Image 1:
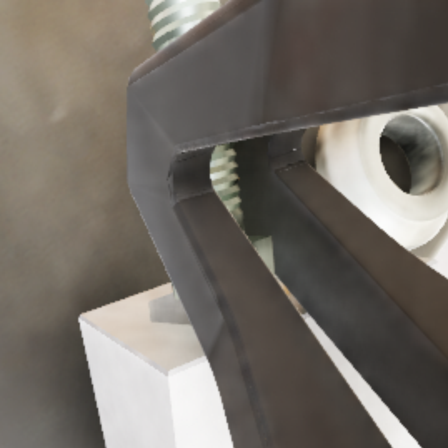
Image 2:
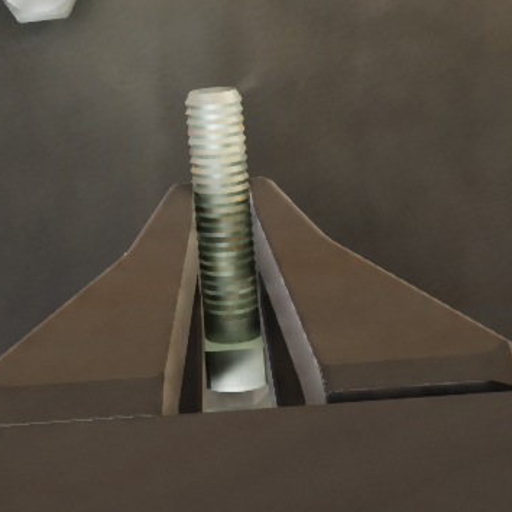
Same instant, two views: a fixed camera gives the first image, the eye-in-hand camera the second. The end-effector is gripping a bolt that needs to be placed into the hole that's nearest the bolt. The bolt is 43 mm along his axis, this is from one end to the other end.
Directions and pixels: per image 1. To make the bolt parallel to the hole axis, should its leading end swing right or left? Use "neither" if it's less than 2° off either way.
left

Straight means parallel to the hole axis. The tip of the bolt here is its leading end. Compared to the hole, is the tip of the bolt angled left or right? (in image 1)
Right.

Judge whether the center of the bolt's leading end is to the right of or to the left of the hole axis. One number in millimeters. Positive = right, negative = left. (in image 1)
3.8

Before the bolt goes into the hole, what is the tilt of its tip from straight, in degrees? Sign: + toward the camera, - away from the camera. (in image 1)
+6°

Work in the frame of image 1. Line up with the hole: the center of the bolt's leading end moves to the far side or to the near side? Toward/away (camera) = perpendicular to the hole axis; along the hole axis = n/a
far side

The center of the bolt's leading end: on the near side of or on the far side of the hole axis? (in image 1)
near side
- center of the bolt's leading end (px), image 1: (220, 287)
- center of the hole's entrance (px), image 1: (196, 304)
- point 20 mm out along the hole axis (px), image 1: (186, 163)
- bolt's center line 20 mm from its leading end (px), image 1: (200, 138)
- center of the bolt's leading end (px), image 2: (236, 376)
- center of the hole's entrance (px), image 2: (223, 383)
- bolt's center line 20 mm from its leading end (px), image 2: (225, 244)
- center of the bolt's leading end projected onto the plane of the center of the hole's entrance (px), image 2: (238, 393)
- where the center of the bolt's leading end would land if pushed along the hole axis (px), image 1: (221, 305)

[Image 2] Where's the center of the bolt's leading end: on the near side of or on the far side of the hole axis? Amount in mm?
near side, 3.6 mm
